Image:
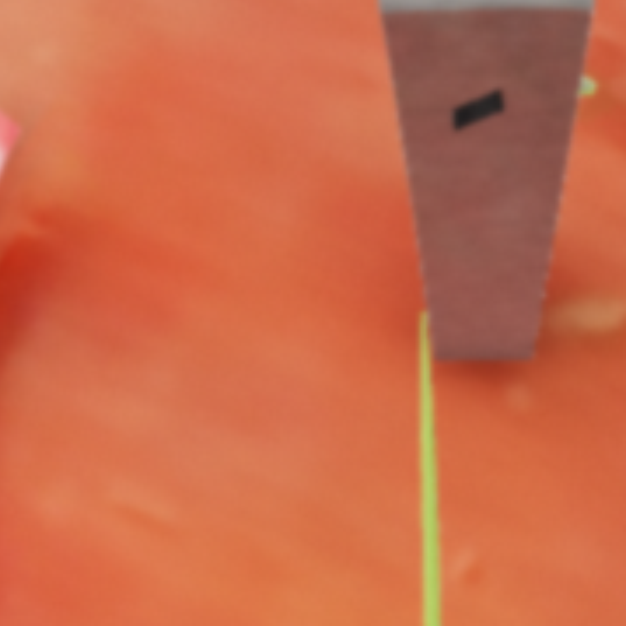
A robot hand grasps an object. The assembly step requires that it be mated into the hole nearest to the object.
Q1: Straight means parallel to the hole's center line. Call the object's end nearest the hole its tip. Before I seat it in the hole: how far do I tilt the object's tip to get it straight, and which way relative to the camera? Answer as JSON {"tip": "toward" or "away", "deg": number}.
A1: {"tip": "toward", "deg": 8}
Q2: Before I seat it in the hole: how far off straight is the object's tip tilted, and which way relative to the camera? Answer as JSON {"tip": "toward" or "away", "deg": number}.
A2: {"tip": "away", "deg": 8}
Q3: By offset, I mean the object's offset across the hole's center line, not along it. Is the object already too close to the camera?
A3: Yes
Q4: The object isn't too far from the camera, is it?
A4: No, it isn't.
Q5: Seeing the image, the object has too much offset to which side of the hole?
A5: The left
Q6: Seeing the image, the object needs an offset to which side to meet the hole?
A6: The right
